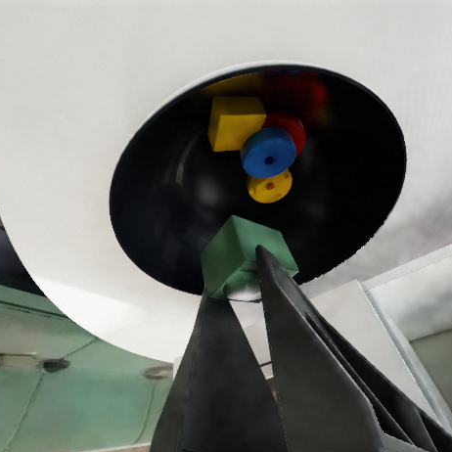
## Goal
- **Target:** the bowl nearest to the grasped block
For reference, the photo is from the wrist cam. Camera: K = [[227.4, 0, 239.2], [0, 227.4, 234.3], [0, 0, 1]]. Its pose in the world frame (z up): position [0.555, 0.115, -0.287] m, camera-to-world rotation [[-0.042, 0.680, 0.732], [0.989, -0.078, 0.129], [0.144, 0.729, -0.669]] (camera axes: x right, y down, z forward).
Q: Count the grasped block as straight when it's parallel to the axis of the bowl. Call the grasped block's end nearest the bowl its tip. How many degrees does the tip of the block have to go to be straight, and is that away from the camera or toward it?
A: 2°, away from the camera

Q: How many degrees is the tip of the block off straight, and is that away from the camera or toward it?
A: 2°, toward the camera

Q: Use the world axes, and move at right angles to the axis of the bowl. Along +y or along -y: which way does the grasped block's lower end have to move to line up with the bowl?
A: +y

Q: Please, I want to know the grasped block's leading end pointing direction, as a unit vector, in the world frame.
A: [-0.01, -0.09, -1.00]

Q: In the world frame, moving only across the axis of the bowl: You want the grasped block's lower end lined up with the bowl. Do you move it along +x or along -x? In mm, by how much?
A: -x, 4.5 mm

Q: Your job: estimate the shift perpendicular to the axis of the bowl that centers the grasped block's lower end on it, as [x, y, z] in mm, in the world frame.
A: [-4.5, 14.3, 0.0]

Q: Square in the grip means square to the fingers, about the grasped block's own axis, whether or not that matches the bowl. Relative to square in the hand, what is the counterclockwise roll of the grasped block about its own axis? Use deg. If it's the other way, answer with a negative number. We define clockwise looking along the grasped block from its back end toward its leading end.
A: 11

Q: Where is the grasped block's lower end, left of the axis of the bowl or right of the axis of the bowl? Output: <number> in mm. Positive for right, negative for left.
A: -15.0

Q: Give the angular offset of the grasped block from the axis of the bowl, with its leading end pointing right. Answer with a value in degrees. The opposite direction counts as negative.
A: -5

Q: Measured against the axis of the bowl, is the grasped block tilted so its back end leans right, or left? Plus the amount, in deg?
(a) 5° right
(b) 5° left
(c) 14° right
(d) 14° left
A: a

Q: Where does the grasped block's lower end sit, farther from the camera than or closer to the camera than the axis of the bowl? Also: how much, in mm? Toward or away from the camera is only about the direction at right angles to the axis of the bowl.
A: farther, 1.0 mm

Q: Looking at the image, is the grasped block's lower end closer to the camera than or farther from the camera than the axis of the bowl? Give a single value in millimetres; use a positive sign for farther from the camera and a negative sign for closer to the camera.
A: 1.0

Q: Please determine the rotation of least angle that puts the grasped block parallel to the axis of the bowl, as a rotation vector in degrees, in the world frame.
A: [5, -1, 0]

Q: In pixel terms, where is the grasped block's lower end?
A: [240, 242]

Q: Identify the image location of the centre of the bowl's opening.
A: [262, 231]

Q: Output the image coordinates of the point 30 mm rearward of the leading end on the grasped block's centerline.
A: [253, 284]

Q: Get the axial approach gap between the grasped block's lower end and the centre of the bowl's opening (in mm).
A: 3.8 mm

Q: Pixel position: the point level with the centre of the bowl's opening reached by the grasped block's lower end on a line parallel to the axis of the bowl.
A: [239, 238]
